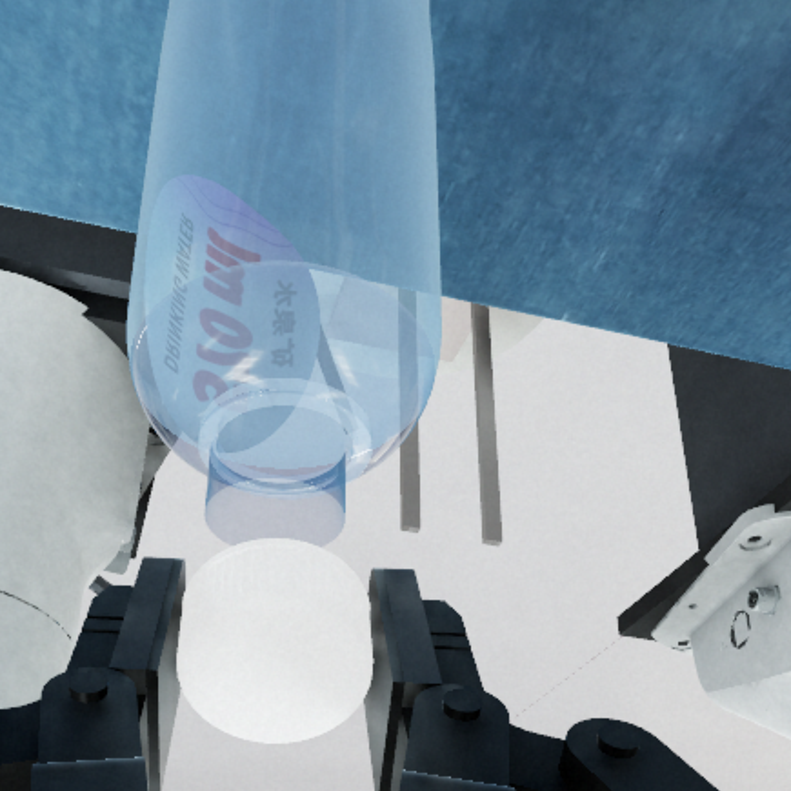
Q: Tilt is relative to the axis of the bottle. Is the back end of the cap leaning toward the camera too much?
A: Yes
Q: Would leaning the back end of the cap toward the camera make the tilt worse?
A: Yes
